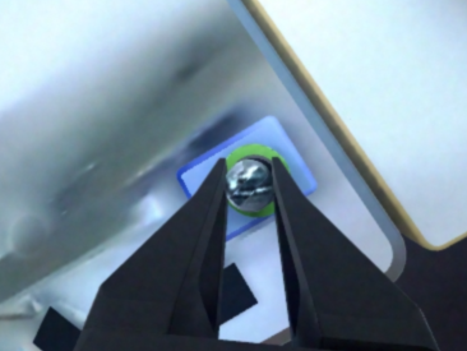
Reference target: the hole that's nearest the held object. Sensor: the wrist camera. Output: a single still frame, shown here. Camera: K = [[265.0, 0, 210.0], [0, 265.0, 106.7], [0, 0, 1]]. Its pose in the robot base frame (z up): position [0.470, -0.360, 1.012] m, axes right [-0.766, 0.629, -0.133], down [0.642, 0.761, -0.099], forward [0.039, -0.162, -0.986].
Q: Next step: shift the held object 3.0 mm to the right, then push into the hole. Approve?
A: No. Swing the held object's back end 2.9° toward the bottom of the picture, pivoting on its leading end. Then make that move, and slide it straight in.
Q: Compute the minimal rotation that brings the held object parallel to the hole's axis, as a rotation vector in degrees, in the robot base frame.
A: [-3, 0, 0]
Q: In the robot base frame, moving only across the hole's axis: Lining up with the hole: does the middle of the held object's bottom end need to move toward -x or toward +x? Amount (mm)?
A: 2.0 mm -x
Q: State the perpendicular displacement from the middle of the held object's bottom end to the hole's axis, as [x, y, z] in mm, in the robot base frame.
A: [-2.0, 2.2, 0.0]
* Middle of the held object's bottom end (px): (249, 183)
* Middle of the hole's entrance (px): (255, 180)
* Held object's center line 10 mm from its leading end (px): (249, 186)
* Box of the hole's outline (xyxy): [232, 157, 278, 203]
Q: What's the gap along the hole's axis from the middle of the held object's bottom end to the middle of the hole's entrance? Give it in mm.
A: Can't tell exactly from nearly end-on: roughly 0 to 15 mm. A look from the side would settle it.
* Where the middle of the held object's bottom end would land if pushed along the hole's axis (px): (249, 179)
